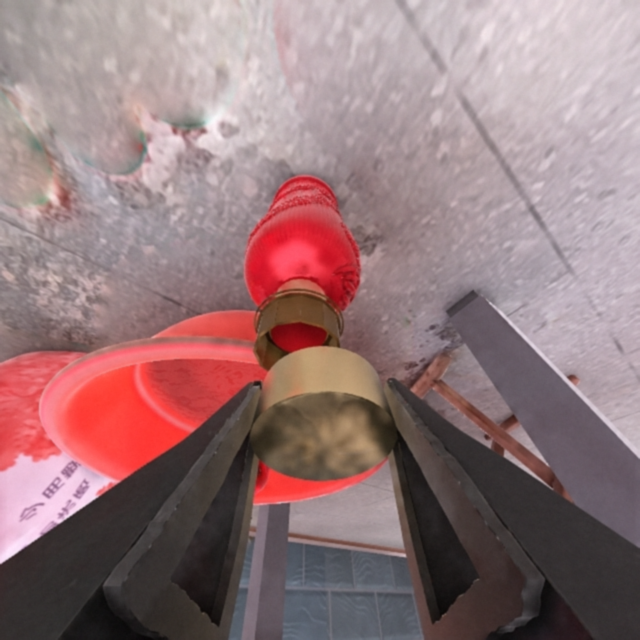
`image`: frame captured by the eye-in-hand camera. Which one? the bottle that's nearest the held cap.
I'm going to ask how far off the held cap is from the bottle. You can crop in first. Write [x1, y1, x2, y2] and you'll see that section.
[200, 230, 430, 460]
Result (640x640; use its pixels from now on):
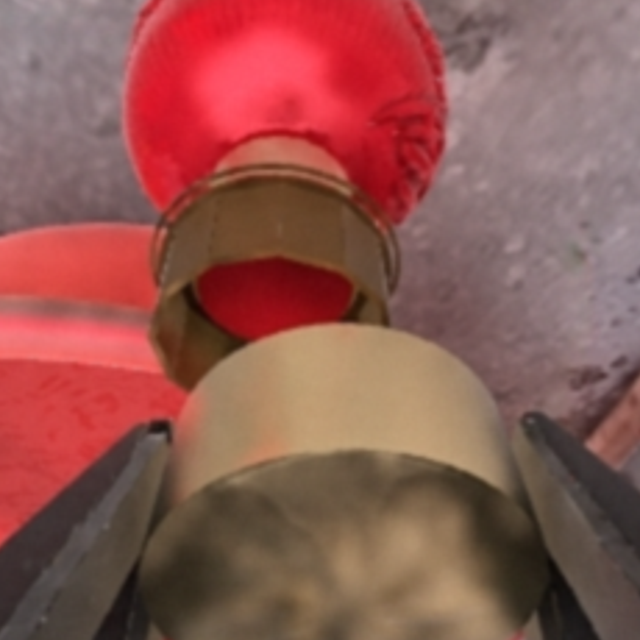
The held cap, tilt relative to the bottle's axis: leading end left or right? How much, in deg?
right, 0.6°
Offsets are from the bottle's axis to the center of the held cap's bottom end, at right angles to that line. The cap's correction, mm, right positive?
-10.6 mm
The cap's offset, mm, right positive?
10.6 mm
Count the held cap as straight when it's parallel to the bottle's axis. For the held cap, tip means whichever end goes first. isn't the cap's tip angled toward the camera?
no
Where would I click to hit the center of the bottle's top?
(273, 344)
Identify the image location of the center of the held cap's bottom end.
(339, 452)
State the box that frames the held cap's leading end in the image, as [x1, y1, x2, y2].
[175, 321, 501, 554]
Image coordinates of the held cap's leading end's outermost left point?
(175, 451)
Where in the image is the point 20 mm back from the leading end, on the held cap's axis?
(343, 578)
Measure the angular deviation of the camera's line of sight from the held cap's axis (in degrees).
47.2°
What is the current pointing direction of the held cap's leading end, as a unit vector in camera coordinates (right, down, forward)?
[-0.02, -0.51, 0.86]
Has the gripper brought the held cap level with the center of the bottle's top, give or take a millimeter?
no
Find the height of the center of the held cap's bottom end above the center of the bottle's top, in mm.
22.0 mm
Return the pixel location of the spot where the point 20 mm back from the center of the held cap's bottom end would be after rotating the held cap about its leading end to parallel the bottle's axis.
(344, 591)
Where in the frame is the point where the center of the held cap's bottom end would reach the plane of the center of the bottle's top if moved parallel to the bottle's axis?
(335, 341)
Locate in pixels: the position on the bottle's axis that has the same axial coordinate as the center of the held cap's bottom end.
(266, 455)
